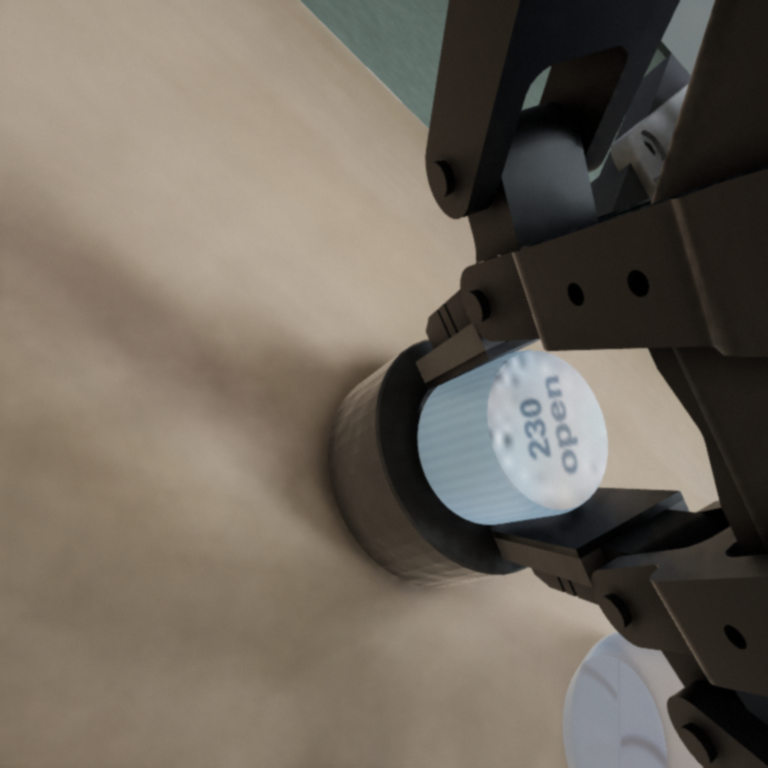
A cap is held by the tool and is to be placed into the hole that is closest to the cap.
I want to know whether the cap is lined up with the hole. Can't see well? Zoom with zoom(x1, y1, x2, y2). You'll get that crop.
zoom(330, 290, 610, 570)
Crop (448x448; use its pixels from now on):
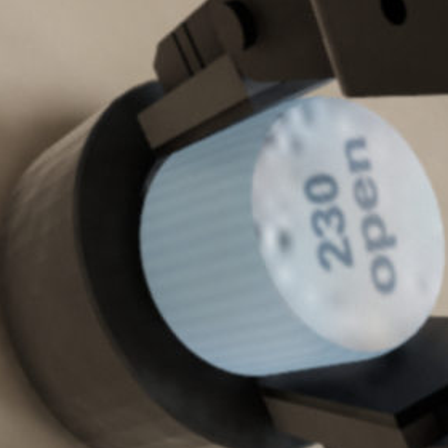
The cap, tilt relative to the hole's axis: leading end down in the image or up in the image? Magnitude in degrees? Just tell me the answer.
up, 6 degrees
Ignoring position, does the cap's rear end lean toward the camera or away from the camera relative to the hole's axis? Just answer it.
toward
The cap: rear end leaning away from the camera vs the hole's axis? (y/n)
no
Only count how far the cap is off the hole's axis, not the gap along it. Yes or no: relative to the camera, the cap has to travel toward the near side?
No
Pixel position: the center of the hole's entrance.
(240, 251)
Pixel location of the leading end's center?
(238, 251)
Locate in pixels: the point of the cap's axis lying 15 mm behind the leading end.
(312, 231)
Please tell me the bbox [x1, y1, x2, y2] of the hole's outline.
[139, 136, 331, 376]
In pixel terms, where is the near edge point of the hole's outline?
(155, 290)
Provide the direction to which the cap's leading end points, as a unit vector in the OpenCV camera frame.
[-0.49, 0.26, 0.83]
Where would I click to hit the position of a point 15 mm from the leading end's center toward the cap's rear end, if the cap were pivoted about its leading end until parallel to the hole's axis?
(316, 216)
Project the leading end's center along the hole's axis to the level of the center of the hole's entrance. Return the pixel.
(221, 259)
